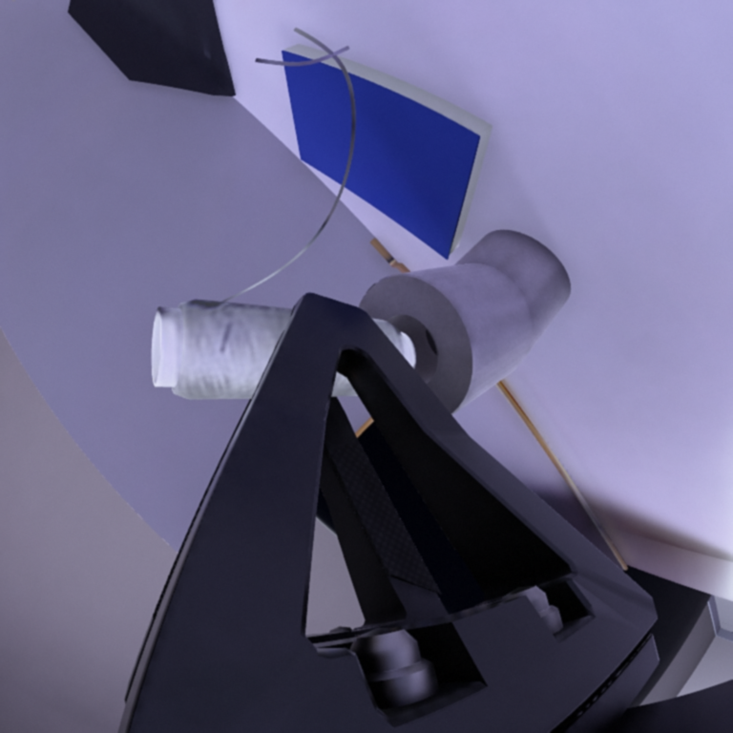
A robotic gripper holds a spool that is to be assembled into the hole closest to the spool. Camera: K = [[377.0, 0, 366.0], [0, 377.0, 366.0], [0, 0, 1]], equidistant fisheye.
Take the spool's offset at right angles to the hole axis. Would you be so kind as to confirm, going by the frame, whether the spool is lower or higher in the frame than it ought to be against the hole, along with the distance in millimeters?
Lower, 0.8 mm
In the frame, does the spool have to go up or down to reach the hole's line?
It has to go up in the frame.
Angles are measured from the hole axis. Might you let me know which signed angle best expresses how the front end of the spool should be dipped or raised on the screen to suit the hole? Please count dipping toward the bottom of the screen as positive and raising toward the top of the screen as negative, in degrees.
-18°
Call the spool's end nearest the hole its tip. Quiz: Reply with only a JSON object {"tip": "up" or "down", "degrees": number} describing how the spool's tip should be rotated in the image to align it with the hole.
{"tip": "up", "degrees": 18}
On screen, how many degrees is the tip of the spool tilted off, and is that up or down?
18°, down
